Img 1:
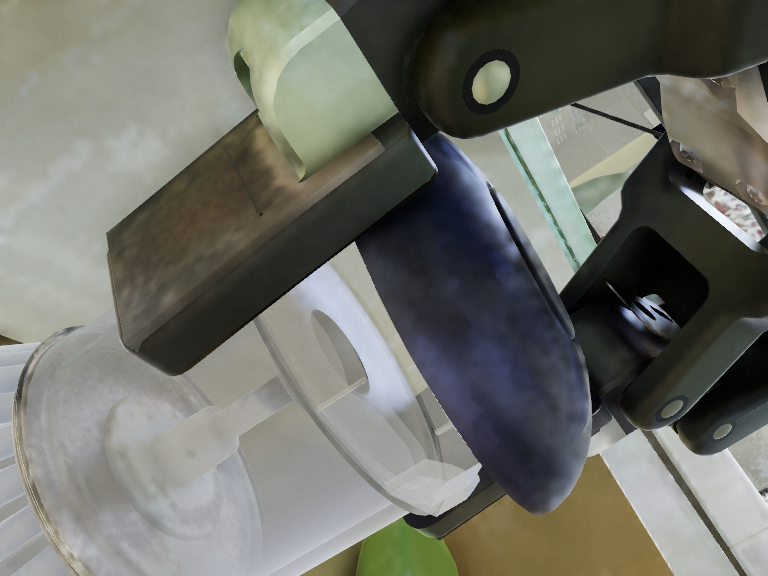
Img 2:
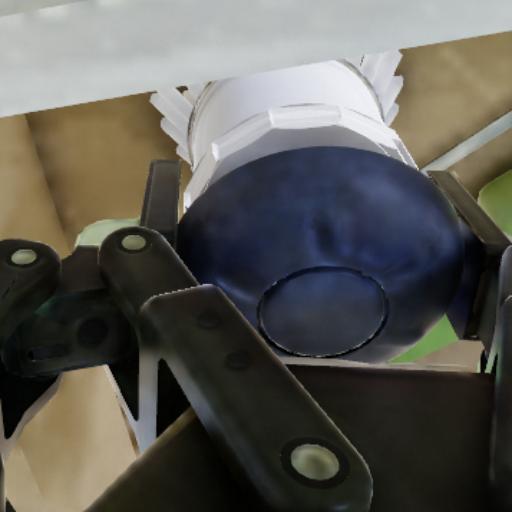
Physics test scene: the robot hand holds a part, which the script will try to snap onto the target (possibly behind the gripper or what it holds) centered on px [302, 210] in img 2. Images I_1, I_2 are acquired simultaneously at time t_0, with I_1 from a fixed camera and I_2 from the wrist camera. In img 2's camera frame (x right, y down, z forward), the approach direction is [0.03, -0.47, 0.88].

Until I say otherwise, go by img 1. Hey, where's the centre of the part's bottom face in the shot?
(441,309)
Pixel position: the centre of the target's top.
(344,349)
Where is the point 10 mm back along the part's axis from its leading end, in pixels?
(506,276)
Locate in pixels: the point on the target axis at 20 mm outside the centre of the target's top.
(459,273)
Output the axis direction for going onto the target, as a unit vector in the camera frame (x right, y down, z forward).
[-0.82, 0.55, 0.18]
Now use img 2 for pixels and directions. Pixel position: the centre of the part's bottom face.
(312,264)
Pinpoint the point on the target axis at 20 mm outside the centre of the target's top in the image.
(315,265)
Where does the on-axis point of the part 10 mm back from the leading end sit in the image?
(319,300)
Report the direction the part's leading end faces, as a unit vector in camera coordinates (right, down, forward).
[0.02, -0.57, 0.82]
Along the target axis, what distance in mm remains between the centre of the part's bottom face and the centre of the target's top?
15.3 mm
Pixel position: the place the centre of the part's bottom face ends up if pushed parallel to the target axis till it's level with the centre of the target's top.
(302,222)
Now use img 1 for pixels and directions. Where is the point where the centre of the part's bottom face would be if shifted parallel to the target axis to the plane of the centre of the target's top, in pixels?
(351,367)
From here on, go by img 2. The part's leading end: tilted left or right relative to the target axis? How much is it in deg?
Right, 1.2 degrees
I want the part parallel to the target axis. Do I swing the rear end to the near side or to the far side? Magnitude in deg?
Near side, 6.4 degrees
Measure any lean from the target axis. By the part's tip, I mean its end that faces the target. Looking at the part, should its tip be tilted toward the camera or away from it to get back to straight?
away
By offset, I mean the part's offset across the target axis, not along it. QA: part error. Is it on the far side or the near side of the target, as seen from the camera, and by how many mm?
Far side, 3.4 mm
